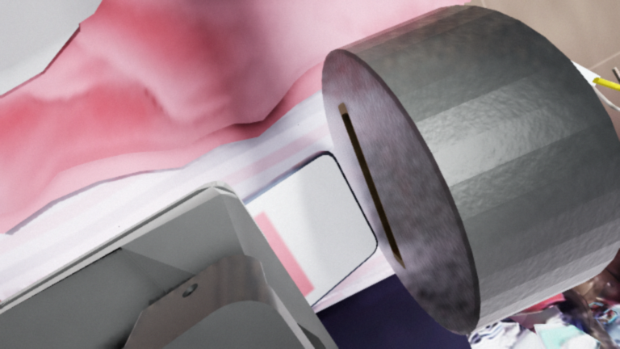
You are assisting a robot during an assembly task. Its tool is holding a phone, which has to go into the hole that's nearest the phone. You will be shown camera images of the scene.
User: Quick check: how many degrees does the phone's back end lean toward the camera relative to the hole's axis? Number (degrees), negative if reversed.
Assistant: 12
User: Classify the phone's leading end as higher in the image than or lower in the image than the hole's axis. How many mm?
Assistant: Lower, 1.5 mm
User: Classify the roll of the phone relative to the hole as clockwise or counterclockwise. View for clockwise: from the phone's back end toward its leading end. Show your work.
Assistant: Across its leading end, its midline runs from (330, 150) to (376, 241)
Matched to the hole, that would run from (327, 150) to (380, 243)
So it's rolled about 7° clockwise
=> Clockwise
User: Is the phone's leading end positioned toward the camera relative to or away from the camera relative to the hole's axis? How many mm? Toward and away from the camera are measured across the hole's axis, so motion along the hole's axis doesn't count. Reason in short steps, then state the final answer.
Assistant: Leading end at (354, 198), hole at (372, 188)
Gap along the axis ≈ 5.5 mm
Pushed straight in, it lands at (363, 195)
Its miss has a component of 10.9 px away from the camera
Scale that way ≈ 0.39 px/mm
Offset = 10.9 / 0.39 = 27.9 mm
=> Away, 27.9 mm
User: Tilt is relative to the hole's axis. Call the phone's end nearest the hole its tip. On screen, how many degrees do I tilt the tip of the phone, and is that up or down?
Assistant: 13°, down
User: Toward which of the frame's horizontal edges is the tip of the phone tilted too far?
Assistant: Toward the top edge
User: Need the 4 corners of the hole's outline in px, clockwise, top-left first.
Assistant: (341, 115), (347, 111), (403, 262), (392, 251)
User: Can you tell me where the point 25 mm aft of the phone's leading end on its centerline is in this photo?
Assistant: (322, 222)
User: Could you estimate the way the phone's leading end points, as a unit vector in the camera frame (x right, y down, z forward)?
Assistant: [0.80, -0.54, 0.27]
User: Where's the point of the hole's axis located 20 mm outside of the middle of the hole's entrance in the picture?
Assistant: (335, 203)
